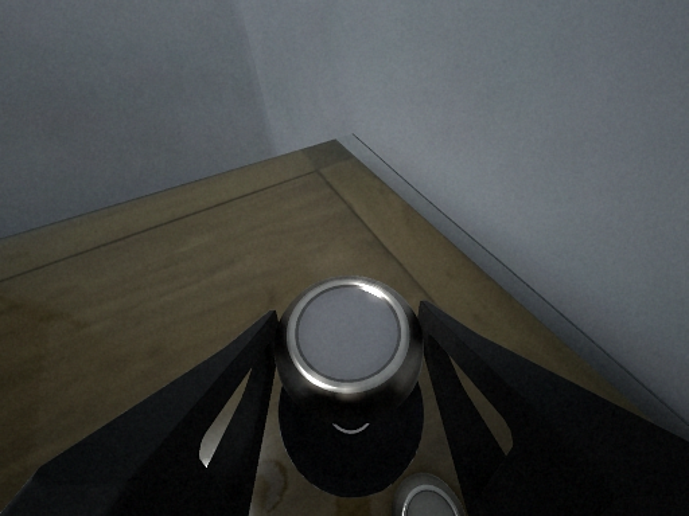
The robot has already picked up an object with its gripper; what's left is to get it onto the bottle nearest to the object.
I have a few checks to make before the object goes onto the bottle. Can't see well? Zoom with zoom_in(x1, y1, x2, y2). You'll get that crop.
zoom_in(200, 116, 600, 516)
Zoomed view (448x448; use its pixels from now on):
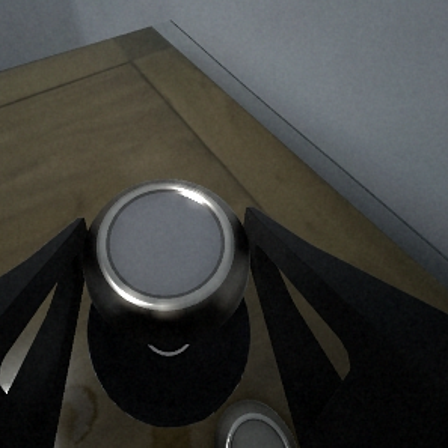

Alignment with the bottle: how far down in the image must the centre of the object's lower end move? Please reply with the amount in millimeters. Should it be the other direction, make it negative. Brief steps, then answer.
Bottom at [165, 251], bottle at [168, 316]
Gap along the axis ≈ 5.5 mm
Pushed straight on, it lands at [165, 255]
Its miss has a component of 60.6 px up in the image
Scale that way ≈ 2.75 px/mm
Offset = 60.6 / 2.75 = 22.0 mm
=> 22.0

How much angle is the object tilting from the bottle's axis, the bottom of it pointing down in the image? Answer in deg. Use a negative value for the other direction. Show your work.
Bottom at [165, 251]
10 mm back along its center line: [165, 239]
If it were straight, that would be at [165, 242]
The difference has a component of 3.2 px up in the image
At about 2.64 px/mm, that's 3.2 / 2.64 = 1.2 mm
Its top leans asin(1.2 / 10) = 7° that way, so its bottom points down in the image
=> 7
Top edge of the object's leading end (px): [165, 187]
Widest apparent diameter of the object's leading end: 164 px
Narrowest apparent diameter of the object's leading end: 159 px
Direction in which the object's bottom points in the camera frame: [0.04, 0.69, 0.72]
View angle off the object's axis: 25°
